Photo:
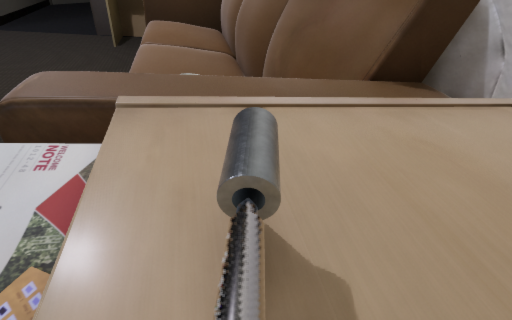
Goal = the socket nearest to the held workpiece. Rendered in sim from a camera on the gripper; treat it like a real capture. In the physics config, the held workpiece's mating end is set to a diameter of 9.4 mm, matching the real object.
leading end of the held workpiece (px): [248, 199]
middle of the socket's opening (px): [248, 200]
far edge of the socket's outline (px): [247, 212]
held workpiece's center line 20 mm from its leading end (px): [244, 249]
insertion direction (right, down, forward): [0.04, -0.58, 0.81]
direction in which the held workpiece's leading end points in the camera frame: [0.02, -0.45, 0.89]
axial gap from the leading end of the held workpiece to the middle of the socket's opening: 5 mm
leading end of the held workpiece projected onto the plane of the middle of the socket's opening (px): [249, 187]
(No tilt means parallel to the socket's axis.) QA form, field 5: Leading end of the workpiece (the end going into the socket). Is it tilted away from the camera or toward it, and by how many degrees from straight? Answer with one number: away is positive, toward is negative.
9°
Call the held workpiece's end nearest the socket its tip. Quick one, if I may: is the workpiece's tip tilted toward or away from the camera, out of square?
Away
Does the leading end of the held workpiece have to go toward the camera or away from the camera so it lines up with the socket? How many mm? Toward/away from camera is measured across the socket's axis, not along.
5 mm away
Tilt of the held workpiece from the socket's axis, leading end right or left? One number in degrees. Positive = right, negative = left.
-1
